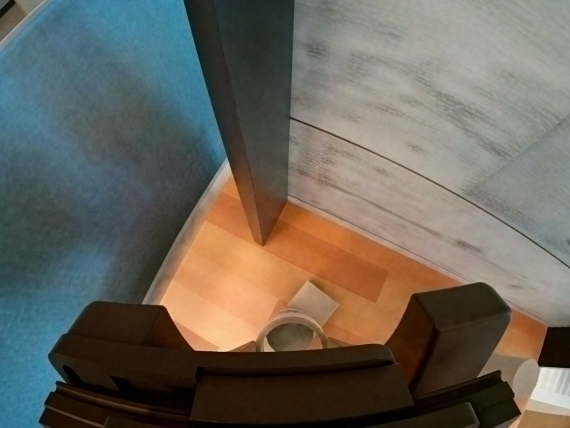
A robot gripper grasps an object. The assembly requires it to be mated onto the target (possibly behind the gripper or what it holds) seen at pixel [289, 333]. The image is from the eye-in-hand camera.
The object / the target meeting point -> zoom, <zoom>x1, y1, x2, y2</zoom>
<zoom>240, 290, 360, 410</zoom>
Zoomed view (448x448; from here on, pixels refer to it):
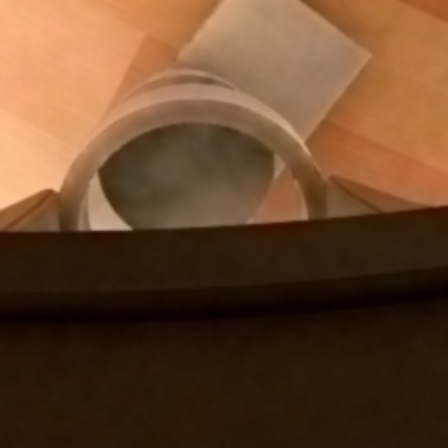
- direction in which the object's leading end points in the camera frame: [0.01, 0.20, 0.98]
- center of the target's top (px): (186, 161)
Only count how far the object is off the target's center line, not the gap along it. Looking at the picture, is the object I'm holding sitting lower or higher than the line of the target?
lower
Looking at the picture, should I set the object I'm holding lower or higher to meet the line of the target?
higher
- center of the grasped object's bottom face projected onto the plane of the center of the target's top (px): (192, 201)
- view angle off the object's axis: 15°
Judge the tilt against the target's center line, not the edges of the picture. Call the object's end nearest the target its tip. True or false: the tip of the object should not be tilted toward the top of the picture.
True
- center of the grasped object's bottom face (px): (192, 205)
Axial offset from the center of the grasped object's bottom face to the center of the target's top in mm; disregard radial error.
Unclear from nearly end-on: roughly 0 to 17 mm. A look from the side would settle it.
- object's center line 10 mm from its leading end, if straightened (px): (193, 215)
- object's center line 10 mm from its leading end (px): (193, 222)
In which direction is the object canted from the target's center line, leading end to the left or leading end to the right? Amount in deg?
0°
